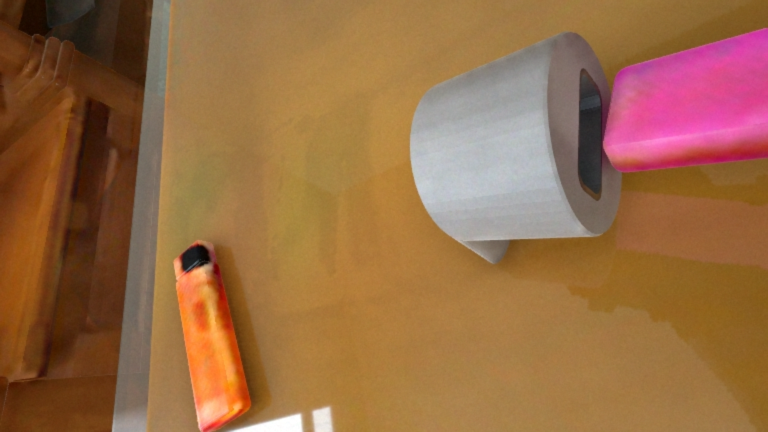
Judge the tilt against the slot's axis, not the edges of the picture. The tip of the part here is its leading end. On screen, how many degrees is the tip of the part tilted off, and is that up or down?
2.4°, up
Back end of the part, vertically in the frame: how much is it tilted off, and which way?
2.4°, down
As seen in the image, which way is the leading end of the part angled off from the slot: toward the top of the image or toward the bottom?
top
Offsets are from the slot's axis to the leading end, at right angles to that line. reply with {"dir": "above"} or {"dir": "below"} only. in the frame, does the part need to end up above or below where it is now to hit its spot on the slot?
{"dir": "below"}
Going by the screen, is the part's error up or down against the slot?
The error is up on the screen.
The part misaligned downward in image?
No
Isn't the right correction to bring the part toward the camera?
Yes
